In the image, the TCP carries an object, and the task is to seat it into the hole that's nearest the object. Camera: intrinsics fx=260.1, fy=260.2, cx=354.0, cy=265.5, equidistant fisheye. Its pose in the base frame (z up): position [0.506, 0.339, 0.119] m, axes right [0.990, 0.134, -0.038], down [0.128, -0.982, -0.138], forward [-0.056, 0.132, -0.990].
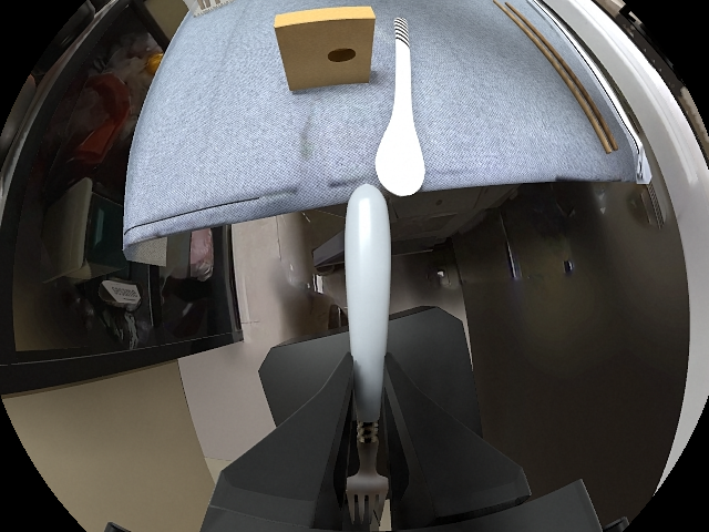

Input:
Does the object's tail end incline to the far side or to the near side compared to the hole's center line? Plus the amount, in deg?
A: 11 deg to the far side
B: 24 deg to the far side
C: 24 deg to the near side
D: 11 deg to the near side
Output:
A

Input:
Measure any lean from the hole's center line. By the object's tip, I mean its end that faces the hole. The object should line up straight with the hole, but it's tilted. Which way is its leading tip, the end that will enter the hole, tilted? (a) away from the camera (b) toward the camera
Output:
b

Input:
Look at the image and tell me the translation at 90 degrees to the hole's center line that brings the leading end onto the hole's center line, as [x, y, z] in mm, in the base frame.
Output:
[-0.4, -0.1, -9.1]

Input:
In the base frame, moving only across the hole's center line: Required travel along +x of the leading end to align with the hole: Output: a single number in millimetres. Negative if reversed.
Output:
-0.4

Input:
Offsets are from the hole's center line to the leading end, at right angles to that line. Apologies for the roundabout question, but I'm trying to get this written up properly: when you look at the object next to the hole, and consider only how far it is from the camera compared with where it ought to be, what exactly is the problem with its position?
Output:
It's too close to the camera

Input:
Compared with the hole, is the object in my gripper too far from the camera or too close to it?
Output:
It's too close to the camera.

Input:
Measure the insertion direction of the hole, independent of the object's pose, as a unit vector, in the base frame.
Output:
[-0.26, 0.97, 0.00]

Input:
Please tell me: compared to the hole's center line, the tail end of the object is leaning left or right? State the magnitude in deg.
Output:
Left, 8 deg

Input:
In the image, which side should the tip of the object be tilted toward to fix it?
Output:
Left

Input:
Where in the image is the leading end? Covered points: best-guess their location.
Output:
[366, 183]

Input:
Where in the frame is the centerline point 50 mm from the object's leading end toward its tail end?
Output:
[368, 313]

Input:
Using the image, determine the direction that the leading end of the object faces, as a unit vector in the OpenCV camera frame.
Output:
[-0.01, -1.00, -0.05]

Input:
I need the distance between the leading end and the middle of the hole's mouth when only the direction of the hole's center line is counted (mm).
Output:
96.9 mm

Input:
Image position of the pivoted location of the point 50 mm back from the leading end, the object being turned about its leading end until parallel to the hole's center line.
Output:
[386, 315]

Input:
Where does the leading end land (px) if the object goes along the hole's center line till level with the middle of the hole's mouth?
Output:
[341, 43]
